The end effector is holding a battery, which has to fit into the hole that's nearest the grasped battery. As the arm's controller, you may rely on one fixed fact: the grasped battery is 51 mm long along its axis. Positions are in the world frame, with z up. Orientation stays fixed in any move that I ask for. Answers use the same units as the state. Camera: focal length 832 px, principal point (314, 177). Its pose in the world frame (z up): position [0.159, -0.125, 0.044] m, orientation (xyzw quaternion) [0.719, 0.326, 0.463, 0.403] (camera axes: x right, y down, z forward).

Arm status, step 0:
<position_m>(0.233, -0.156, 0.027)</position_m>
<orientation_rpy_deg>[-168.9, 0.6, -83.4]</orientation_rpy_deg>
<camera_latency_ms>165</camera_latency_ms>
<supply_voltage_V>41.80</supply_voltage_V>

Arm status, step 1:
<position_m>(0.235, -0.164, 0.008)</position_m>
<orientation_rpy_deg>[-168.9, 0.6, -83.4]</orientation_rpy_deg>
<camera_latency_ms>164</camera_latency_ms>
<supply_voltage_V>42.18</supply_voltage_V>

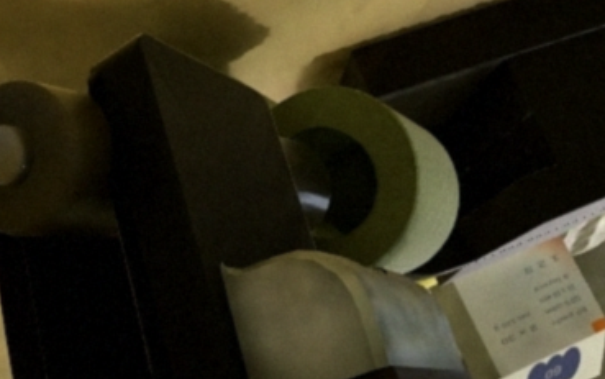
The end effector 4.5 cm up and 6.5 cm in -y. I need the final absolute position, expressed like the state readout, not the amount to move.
(0.235, -0.229, 0.053)

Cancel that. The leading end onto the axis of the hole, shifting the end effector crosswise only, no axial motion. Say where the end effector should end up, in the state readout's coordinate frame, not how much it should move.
(0.235, -0.160, 0.008)

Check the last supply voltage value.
42.18 V

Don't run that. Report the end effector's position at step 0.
(0.233, -0.156, 0.027)
